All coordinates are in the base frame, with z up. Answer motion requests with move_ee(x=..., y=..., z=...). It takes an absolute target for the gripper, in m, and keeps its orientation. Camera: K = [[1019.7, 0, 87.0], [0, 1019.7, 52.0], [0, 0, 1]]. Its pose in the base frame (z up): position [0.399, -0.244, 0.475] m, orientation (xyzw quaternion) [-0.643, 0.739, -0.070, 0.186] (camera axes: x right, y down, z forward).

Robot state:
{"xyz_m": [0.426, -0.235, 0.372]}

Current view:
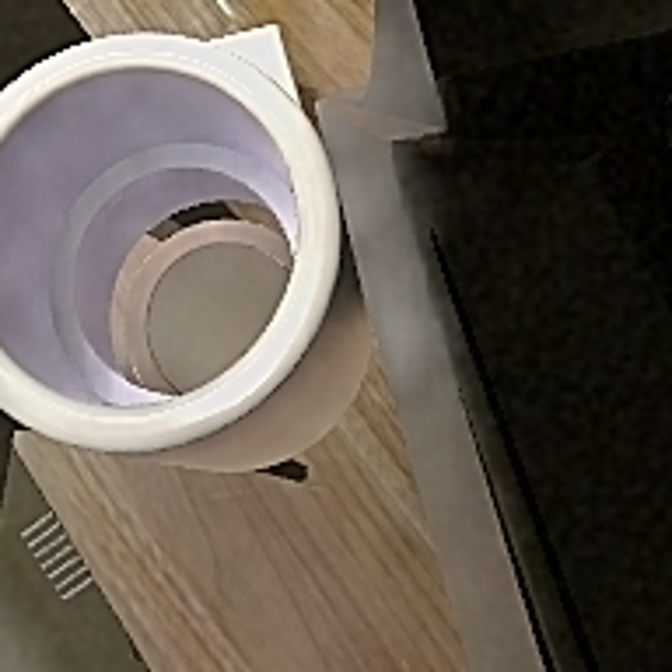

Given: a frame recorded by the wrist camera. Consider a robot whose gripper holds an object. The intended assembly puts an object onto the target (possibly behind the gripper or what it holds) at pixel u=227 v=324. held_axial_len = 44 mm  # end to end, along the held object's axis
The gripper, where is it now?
[0.426, -0.235, 0.372]
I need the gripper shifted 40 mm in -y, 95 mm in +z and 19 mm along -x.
move_ee(x=0.407, y=-0.275, z=0.467)
